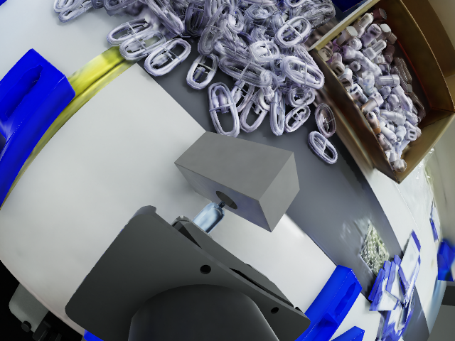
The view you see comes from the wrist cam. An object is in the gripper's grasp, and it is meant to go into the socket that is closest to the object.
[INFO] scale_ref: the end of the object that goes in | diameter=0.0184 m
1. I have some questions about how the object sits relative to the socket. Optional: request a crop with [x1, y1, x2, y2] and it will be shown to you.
[190, 160, 290, 260]
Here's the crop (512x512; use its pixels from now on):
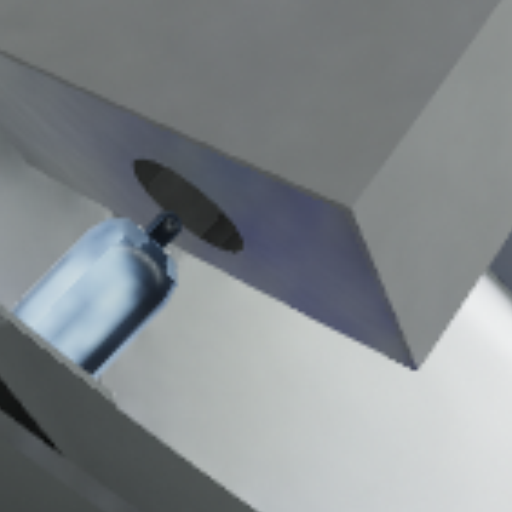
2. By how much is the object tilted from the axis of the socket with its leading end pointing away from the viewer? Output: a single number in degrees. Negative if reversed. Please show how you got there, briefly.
If it were straight, the object would be seen about 75° from end-on
It's seen about 88° from end-on
Its rear end leans 88 - 75 = 13° away from the viewer, so its leading end points toward the viewer
So: -13
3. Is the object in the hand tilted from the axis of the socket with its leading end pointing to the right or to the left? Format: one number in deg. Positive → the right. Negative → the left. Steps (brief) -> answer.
Leading end at (176, 215)
20 mm back along its center line: (95, 300)
If it were straight, that would be at (101, 305)
The difference has a component of 7.9 px to the left
At about 6.01 px/mm, that's 7.9 / 6.01 = 1.3 mm
Its rear end leans asin(1.3 / 20) = 4° that way, so its leading end points to the right
So: 4
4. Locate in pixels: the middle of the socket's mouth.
(187, 206)
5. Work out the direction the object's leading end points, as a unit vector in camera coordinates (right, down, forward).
[0.69, -0.71, 0.15]
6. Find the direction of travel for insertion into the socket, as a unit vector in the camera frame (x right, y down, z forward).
[0.61, -0.69, 0.38]
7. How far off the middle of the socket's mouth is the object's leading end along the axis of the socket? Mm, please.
2.9 mm
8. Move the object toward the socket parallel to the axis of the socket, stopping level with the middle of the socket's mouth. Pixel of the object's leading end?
(187, 202)
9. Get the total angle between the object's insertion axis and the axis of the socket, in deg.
14
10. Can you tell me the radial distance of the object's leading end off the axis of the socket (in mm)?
1.9
